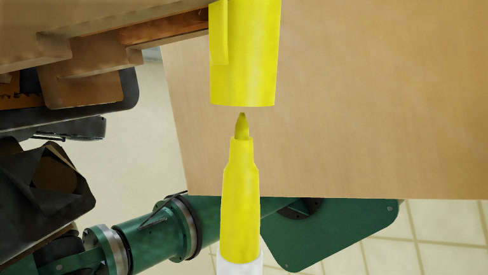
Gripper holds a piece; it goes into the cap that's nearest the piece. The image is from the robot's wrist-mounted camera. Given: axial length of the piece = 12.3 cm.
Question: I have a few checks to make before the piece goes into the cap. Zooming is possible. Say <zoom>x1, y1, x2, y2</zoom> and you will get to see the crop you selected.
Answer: <zoom>150, 60, 330, 240</zoom>
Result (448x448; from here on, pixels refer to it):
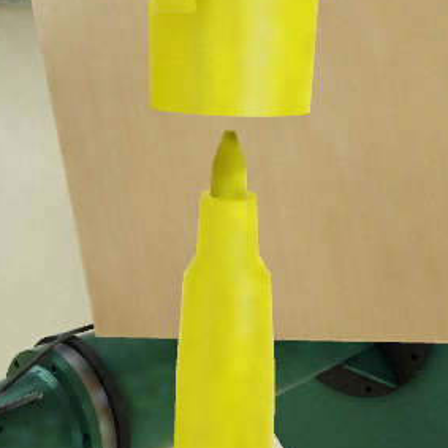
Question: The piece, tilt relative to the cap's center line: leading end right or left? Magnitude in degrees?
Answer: Left, 1°
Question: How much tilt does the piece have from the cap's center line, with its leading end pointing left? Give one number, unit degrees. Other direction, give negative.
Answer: +1
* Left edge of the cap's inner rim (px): (159, 106)
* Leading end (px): (229, 131)
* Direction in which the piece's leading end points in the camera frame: [0.02, -0.97, -0.26]
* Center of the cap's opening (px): (229, 108)
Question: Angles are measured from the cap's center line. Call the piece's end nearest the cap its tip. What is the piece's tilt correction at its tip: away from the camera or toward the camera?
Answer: The tip needs 4° away from the camera.
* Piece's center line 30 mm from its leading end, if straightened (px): (220, 432)
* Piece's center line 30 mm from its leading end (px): (224, 422)
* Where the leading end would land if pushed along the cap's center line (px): (230, 103)
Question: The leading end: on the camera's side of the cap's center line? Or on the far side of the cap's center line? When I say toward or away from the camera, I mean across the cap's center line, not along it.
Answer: Far side
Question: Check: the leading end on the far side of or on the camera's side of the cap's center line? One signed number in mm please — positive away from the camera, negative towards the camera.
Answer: +6.1
